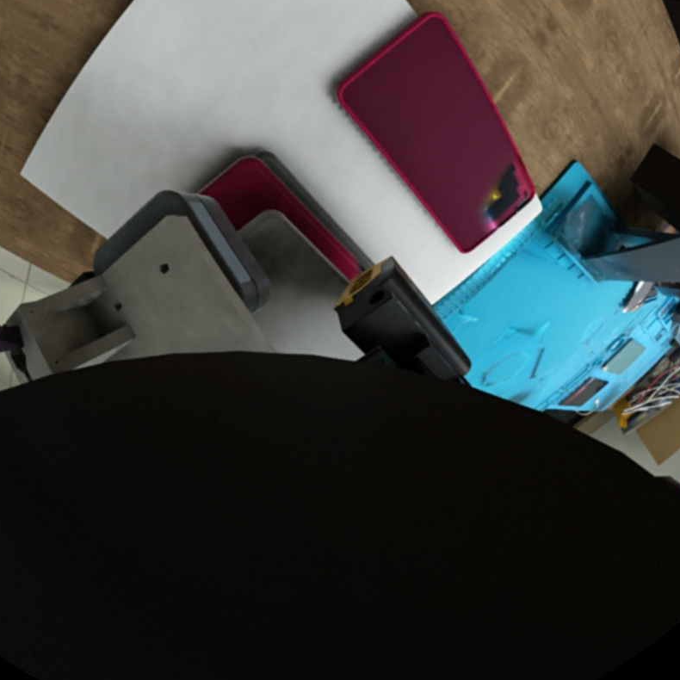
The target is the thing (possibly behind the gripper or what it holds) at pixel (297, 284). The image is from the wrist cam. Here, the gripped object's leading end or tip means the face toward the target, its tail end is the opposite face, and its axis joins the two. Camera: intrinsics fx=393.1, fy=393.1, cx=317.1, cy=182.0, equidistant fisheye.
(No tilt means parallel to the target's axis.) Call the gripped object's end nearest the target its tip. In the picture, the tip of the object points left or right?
left
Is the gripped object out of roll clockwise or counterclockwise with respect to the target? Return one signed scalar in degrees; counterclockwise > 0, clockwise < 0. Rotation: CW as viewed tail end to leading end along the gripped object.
-1
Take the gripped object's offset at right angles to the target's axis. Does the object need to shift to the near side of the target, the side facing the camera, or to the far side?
near
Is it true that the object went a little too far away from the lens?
Yes
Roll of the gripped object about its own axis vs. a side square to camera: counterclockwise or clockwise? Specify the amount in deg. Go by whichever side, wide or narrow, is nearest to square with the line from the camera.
24 degrees counterclockwise
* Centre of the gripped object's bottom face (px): (305, 322)
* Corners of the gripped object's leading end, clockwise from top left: (161, 289), (272, 202), (409, 337), (326, 391)
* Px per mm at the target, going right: 1.7
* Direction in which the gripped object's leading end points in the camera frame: [-0.26, -0.45, 0.85]
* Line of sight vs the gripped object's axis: 49 degrees
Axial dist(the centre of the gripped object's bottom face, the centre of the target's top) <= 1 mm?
No
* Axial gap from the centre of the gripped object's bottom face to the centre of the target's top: 26 mm
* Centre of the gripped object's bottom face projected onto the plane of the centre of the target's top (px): (298, 289)
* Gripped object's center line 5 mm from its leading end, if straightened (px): (306, 329)
